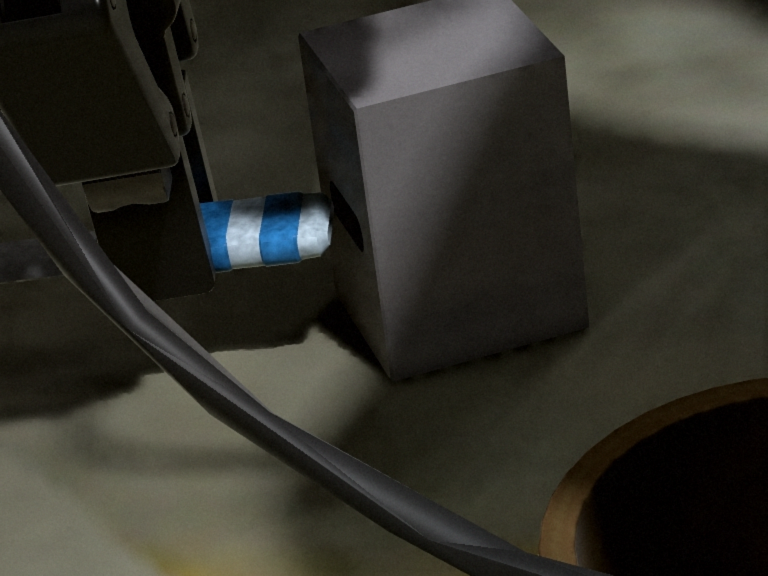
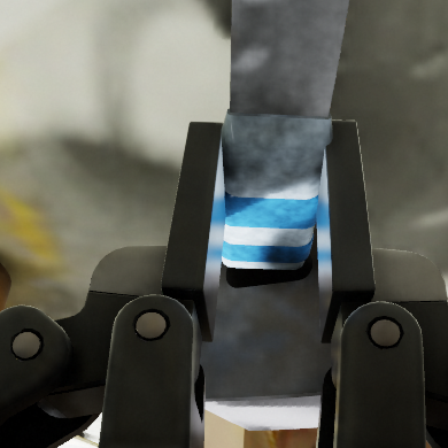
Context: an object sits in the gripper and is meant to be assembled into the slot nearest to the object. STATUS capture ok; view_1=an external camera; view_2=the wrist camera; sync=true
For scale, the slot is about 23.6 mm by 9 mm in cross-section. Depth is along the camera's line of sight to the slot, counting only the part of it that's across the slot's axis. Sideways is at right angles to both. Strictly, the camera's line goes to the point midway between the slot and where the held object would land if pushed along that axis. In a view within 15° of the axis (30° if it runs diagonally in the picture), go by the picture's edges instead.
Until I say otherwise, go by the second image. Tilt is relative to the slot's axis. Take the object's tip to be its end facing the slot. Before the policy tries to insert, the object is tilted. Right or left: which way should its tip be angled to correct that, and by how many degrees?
Right, 19 degrees
